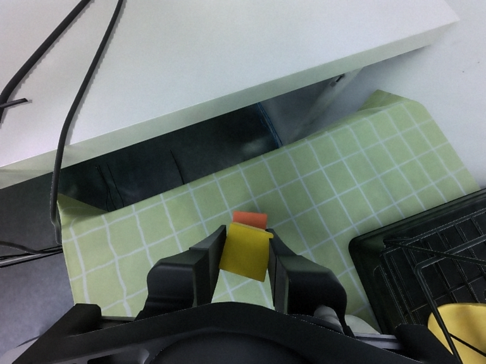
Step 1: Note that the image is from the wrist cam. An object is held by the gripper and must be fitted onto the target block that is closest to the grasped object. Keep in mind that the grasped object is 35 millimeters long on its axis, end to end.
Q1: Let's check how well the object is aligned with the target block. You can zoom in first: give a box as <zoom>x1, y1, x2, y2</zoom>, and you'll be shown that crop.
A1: <zoom>190, 190, 320, 320</zoom>
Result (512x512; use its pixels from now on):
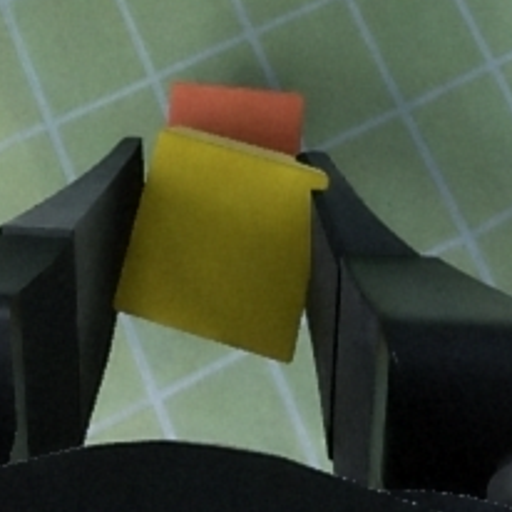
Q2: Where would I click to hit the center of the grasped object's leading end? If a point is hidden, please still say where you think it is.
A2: (226, 212)
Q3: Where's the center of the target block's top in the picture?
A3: (232, 158)
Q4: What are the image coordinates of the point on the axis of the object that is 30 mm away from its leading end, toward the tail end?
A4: (223, 236)
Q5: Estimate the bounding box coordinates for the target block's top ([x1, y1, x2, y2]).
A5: [156, 80, 305, 238]
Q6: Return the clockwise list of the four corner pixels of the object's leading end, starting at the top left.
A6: (177, 124), (310, 161), (280, 306), (140, 264)
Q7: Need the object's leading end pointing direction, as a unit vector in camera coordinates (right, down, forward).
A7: [0.05, 0.23, 0.97]
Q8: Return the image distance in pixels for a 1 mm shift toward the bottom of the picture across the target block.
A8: 4.1
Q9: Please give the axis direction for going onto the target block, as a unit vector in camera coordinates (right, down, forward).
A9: [-0.06, 0.20, 0.98]
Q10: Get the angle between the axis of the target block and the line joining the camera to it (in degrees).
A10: 8 deg
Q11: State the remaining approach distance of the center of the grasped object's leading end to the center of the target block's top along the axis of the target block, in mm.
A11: Hard to tell from nearly end-on: probably 0 to 11 mm. A side view would help.
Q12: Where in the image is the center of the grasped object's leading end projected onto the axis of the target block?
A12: (234, 159)
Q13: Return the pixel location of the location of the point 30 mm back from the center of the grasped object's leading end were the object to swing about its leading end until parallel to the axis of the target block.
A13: (240, 242)
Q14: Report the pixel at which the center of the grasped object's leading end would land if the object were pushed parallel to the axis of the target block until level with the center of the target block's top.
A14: (225, 209)
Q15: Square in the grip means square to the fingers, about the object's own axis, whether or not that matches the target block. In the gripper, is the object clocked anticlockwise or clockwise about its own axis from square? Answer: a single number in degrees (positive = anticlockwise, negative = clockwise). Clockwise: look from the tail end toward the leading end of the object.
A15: -12
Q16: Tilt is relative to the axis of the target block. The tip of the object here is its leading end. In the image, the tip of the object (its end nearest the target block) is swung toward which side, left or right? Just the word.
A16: right
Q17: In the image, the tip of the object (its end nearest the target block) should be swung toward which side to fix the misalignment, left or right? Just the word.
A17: left
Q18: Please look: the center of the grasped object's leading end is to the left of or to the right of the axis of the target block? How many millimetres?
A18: Left, 1.9 mm
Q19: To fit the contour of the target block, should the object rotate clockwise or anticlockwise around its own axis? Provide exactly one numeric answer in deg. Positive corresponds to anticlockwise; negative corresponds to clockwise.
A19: 9
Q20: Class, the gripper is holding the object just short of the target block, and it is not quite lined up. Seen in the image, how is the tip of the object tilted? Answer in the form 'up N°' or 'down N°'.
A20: down 2°
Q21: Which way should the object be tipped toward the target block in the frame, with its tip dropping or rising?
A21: rising
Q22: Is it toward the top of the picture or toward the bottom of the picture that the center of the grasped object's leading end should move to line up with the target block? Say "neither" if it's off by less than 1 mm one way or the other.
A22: Up
